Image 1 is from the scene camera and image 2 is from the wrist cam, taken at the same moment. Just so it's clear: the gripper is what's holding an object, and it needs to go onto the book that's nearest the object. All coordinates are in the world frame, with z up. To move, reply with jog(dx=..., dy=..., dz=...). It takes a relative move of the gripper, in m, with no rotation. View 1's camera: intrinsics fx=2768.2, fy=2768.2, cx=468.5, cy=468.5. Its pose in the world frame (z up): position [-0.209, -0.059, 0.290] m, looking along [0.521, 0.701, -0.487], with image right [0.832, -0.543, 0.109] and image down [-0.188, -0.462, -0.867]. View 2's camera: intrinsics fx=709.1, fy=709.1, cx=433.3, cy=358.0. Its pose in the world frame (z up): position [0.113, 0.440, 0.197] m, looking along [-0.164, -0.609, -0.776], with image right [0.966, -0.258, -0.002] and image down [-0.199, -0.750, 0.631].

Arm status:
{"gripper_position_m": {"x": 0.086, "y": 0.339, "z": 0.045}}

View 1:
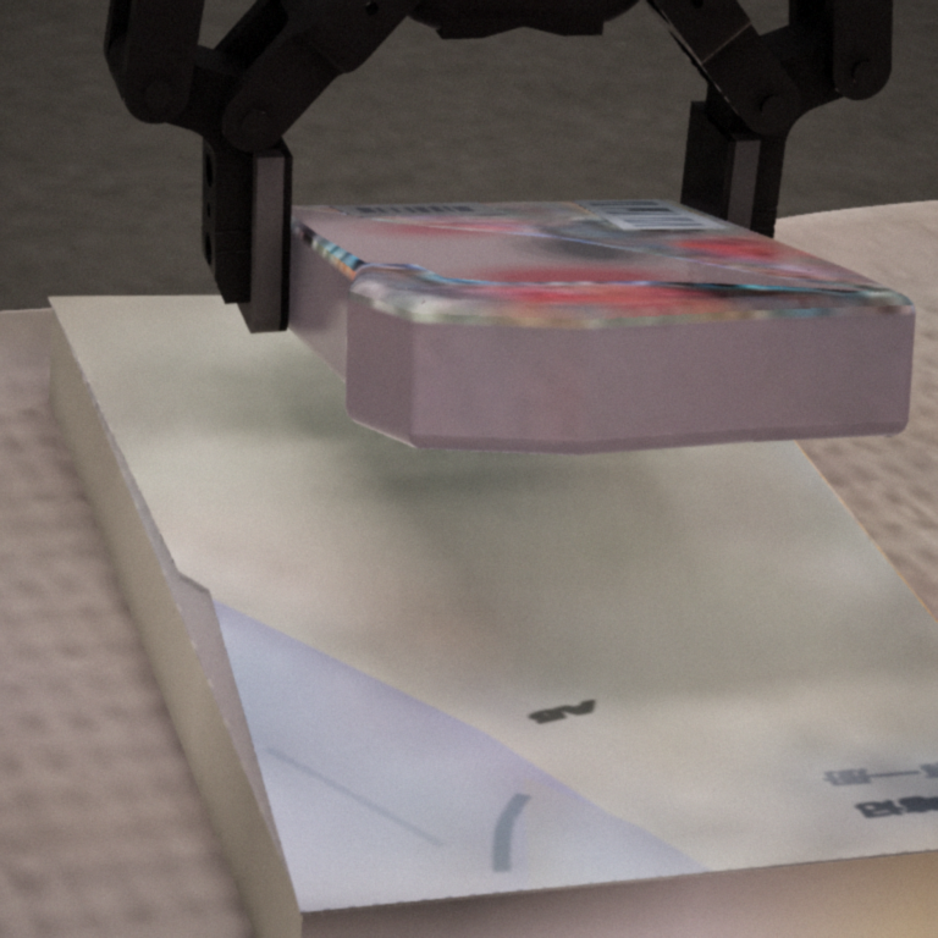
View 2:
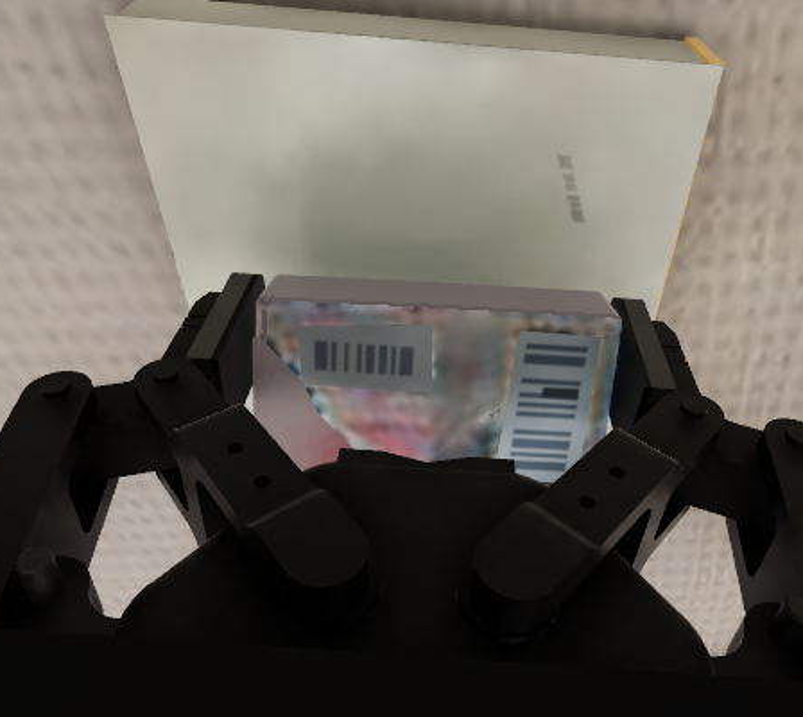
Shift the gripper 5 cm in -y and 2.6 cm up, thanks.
jog(dx=0.000, dy=-0.050, dz=0.026)
